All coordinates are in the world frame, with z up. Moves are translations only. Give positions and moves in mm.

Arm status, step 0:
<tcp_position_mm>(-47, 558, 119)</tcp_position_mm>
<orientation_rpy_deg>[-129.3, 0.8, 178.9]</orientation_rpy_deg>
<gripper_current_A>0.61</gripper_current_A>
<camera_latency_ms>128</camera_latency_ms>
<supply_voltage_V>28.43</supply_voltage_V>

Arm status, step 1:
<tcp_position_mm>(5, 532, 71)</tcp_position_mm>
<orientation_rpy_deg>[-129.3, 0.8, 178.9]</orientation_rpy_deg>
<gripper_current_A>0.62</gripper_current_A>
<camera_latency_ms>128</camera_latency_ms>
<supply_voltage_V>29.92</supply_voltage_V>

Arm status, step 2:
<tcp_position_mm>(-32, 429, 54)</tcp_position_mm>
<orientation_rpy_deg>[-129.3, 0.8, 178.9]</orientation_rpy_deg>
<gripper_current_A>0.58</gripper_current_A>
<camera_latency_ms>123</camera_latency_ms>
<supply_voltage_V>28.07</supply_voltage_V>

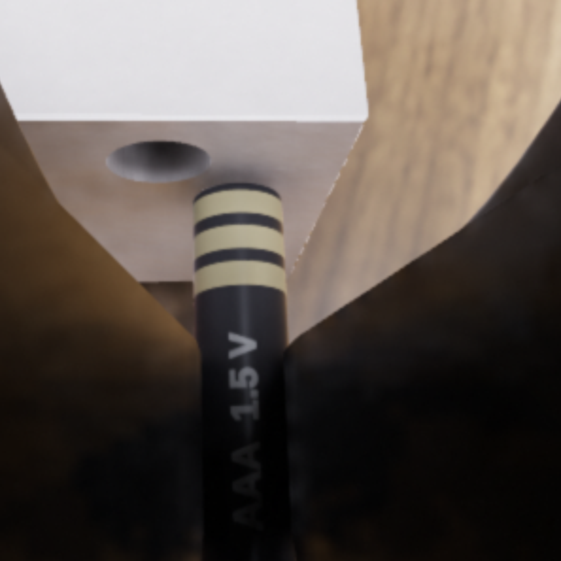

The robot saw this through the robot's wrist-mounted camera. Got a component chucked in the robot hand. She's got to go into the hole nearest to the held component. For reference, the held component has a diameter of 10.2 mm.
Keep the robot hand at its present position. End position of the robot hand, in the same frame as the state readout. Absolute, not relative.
(-32, 429, 54)

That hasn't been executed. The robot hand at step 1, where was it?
(5, 532, 71)

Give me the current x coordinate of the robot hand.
-32
